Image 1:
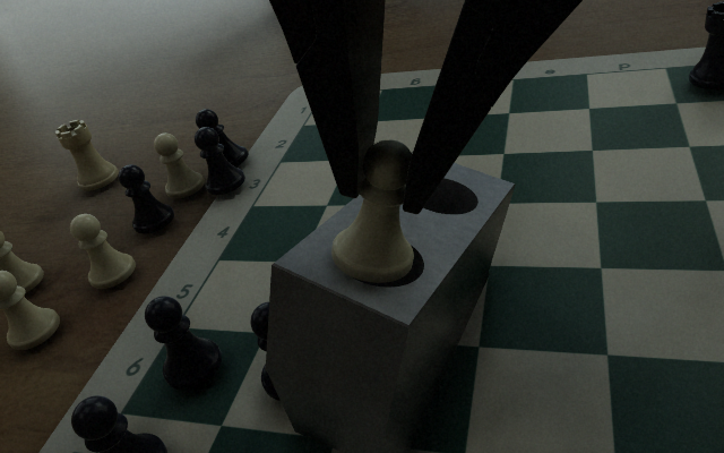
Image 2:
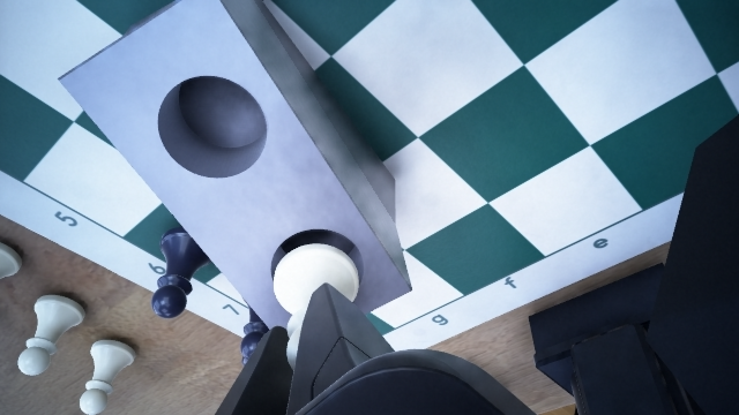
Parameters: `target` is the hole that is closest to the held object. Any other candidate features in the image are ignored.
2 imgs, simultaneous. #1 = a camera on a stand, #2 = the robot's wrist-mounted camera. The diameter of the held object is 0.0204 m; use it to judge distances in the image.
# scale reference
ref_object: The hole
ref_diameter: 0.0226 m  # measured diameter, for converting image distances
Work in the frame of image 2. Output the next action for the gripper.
Shift the held object 2.3 mm nearer to the camera. Then slide it straight in.
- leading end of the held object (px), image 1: (371, 259)
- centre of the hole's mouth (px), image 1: (380, 258)
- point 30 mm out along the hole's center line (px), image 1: (399, 151)
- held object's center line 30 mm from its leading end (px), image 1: (390, 151)
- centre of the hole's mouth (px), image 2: (317, 269)
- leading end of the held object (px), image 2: (316, 278)
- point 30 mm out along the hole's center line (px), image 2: (317, 352)
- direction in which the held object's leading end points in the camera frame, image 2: [-0.08, -0.44, 0.90]
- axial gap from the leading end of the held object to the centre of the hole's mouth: 0.1 mm
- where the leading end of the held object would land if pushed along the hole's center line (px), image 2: (316, 277)
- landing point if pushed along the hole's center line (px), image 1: (371, 259)
